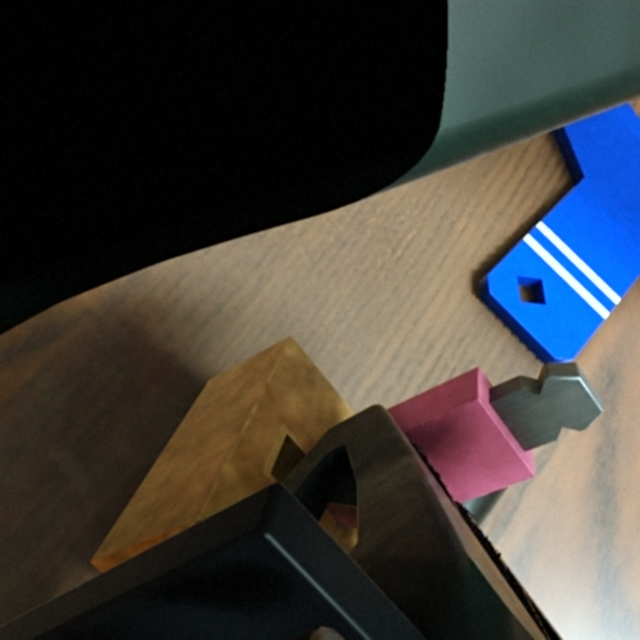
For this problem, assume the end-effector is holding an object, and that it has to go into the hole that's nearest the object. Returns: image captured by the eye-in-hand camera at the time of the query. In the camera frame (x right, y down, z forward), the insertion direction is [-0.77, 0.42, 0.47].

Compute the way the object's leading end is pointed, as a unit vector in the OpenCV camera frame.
[-0.76, 0.45, 0.46]
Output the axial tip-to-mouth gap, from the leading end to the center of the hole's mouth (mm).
1.1
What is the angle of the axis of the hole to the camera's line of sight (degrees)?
54.3
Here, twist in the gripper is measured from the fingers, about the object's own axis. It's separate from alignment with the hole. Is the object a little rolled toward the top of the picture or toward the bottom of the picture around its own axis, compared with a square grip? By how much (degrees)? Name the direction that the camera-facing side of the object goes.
1.4° up
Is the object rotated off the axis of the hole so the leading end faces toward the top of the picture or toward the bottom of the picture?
Down
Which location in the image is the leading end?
x=330, y=492
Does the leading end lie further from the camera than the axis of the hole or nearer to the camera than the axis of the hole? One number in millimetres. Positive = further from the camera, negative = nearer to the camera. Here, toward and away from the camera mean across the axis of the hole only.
5.7
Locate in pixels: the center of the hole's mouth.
x=308, y=485
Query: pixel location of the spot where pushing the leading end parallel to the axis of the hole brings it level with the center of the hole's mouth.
x=327, y=493
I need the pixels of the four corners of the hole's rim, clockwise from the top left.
x=286, y=433, x=342, y=496, x=331, y=540, x=270, y=473
